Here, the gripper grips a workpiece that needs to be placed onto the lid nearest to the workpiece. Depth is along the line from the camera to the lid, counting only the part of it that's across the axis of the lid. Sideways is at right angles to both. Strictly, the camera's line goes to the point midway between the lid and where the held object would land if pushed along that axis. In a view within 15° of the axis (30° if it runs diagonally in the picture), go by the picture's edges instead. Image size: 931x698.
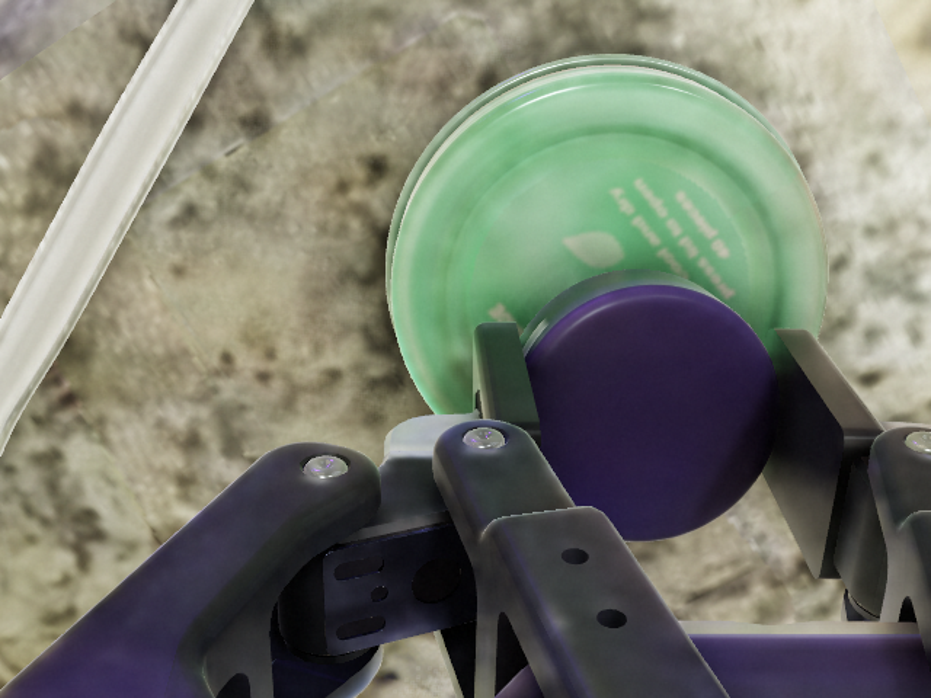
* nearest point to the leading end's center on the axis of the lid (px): (612, 305)
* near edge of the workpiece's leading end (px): (586, 277)
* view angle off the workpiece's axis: 21.1 degrees
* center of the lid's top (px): (609, 298)
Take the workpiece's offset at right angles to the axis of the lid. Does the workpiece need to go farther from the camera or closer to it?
Closer to the camera, by 14.7 mm.
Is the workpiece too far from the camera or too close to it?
Too far from the camera, by 14.7 mm.
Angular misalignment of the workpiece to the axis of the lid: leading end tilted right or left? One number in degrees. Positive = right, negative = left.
-5.7
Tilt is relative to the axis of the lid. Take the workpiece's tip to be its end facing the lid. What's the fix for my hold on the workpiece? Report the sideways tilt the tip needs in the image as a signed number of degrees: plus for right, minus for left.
5.7°
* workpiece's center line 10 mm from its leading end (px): (642, 411)
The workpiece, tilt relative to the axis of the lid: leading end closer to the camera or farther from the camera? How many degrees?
farther, 3.5 degrees
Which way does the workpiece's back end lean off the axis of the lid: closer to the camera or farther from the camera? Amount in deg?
closer, 3.5 degrees
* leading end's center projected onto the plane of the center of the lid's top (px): (626, 383)
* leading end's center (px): (628, 391)
